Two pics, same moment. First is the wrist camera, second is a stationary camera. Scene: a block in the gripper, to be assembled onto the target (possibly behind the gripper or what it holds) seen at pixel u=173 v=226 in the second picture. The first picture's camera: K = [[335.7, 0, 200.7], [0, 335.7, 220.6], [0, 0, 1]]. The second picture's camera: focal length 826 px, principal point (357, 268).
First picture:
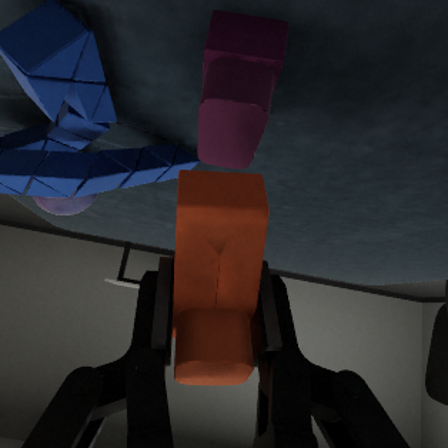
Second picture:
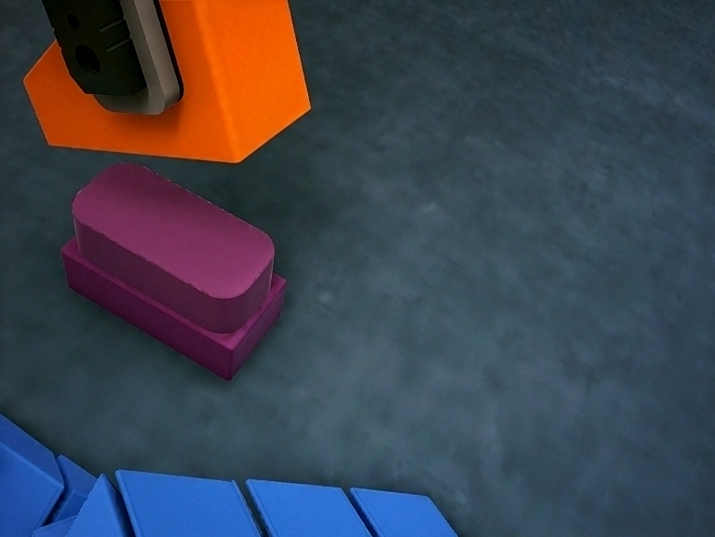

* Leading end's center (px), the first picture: (212, 226)
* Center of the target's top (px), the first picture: (227, 140)
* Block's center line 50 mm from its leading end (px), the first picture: (216, 340)
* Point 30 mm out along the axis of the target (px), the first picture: (217, 201)
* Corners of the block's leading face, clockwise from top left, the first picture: (178, 168), (263, 173), (237, 268), (176, 265)
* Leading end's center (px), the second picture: (176, 128)
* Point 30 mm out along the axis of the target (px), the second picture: (171, 154)
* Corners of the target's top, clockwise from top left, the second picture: (57, 209), (121, 152), (287, 242), (232, 309)
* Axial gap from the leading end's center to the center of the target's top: 0.041 m
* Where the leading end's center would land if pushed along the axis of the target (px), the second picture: (179, 229)
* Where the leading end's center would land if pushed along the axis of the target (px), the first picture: (227, 142)

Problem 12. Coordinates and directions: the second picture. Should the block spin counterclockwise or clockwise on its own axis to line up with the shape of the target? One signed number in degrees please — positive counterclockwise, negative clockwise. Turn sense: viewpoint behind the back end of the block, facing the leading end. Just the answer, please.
0

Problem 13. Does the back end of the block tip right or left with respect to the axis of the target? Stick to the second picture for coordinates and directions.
Left

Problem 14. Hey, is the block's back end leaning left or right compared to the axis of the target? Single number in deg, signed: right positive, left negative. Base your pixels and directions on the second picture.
-15

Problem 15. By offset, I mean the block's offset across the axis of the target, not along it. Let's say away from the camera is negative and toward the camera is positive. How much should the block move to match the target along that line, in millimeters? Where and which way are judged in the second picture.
-1 mm

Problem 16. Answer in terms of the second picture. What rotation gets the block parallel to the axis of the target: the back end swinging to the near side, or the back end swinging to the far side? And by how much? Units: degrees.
Near side, 24°
